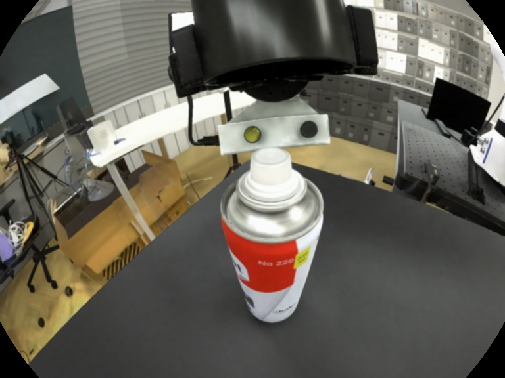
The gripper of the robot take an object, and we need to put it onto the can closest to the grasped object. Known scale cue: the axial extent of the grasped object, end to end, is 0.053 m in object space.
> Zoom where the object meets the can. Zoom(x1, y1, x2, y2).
zoom(150, 0, 400, 250)
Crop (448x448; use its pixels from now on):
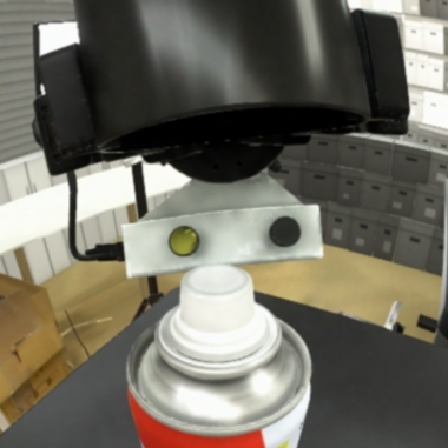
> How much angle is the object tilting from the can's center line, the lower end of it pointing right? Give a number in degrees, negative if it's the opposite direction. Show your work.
Lower end at [233, 130]
20 mm back along its center line: [216, 38]
If it were straight, that would be at [227, 33]
The difference has a component of 10.2 px left
At about 5.31 px/mm, that's 10.2 / 5.31 = 1.9 mm
Its back end leans asin(1.9 / 20) = 5° that way, so its lower end points right
Answer: 5
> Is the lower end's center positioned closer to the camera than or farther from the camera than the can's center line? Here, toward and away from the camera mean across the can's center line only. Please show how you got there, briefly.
Lower end at [233, 130], can at [216, 278]
Gap along the axis ≈ 33.1 mm
Pushed straight on, it lands at [236, 276]
Its miss has a component of 2.1 px farther from the camera
Scale that way ≈ 2.07 px/mm
Offset = 2.1 / 2.07 = 1.0 mm
Answer: Farther
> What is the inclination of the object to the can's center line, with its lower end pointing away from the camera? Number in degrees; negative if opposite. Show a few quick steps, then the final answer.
If it were straight, the object would be seen about 85° from end-on
It's seen about 96° from end-on
Its back end leans 96 - 85 = 11° farther from the camera, so its lower end points closer to the camera
Answer: -11
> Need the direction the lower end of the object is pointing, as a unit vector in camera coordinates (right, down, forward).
[0.16, 0.88, 0.45]
